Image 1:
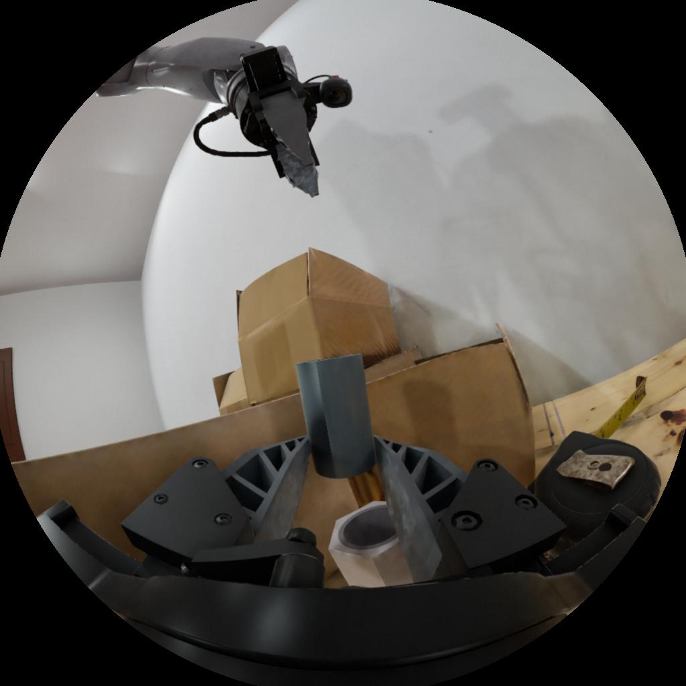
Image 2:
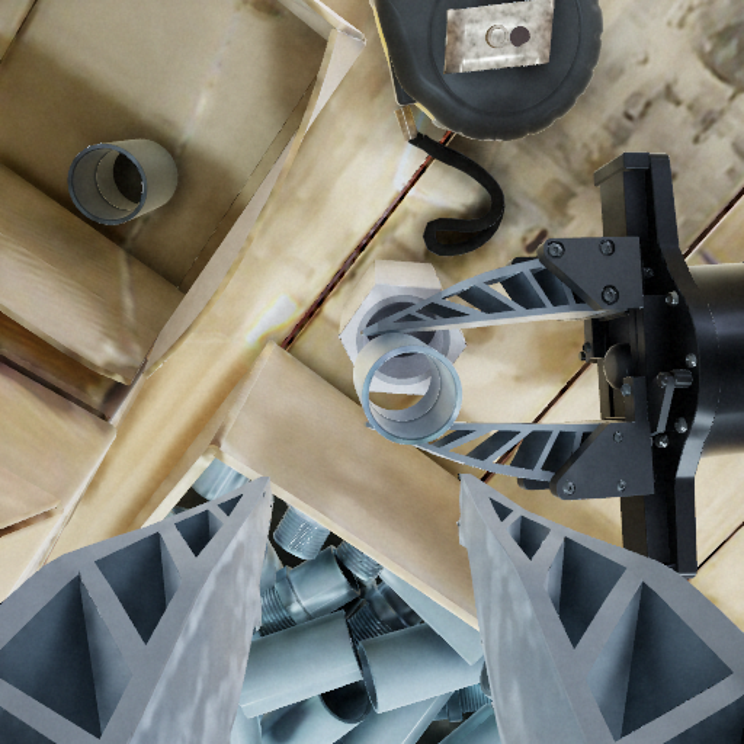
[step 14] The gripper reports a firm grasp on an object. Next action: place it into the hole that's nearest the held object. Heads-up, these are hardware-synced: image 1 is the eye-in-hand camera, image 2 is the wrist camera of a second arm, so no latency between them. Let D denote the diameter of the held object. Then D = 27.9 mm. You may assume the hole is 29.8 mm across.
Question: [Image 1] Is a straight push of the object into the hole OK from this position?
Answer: Not yet. Swing the object's rear end 10° to the left and 6° further from the camera, pivoting on its leading end. Move the object 1.2 mm to the right and 4.2 mm nearer to the camera. Then guide it straight in.
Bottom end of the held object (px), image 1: (345, 463)
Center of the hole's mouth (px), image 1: (373, 525)
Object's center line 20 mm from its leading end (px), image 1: (338, 422)
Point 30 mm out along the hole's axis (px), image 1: (353, 475)
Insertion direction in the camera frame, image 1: [0.33, 0.94, -0.12]
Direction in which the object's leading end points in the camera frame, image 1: [0.15, 0.99, -0.04]
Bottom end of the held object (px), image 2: (394, 374)
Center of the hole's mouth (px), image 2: (403, 340)
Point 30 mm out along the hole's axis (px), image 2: (406, 364)
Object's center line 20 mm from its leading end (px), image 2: (401, 382)
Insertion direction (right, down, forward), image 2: [0.00, -0.30, 0.95]
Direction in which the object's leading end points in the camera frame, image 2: [-0.07, -0.12, 0.99]
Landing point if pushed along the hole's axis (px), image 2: (392, 345)
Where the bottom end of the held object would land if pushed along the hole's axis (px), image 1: (369, 521)
